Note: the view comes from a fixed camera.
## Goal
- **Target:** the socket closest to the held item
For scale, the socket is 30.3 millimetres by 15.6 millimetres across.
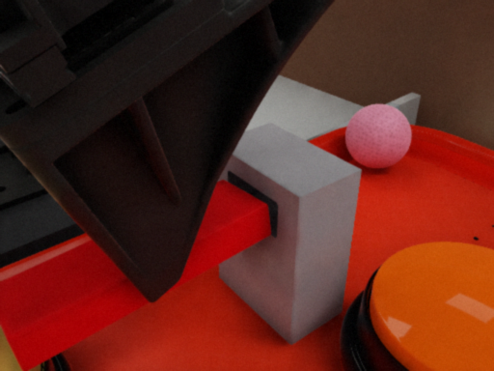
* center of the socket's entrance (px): (251, 203)
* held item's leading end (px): (247, 205)
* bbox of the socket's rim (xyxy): [227, 169, 278, 239]
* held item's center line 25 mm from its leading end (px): (191, 233)
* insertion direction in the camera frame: [0.79, -0.32, 0.52]
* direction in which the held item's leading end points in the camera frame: [0.79, -0.38, 0.48]
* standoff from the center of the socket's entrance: 2 mm
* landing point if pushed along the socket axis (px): (250, 204)
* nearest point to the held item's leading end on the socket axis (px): (248, 204)
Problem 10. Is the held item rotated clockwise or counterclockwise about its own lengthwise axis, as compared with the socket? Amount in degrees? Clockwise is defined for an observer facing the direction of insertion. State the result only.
6° counterclockwise
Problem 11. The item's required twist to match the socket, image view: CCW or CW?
CW
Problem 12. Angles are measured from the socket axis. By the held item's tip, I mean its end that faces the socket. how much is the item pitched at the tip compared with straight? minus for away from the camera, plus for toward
+3°
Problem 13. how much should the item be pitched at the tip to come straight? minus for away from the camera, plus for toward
-3°
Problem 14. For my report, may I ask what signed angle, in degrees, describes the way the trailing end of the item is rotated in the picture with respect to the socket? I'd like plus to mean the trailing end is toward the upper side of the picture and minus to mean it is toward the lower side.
-3°
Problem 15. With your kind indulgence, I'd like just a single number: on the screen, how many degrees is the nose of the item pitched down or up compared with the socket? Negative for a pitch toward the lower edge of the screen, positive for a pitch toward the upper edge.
+3°
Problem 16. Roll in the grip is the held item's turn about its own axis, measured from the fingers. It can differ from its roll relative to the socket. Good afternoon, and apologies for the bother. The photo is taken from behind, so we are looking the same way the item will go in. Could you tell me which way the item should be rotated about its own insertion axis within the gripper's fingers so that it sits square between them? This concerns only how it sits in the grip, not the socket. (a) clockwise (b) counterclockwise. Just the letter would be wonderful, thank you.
a
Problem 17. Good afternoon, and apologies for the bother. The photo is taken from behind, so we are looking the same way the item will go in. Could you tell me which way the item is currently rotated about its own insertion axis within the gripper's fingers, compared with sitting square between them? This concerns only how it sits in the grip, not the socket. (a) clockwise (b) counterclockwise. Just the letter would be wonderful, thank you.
b
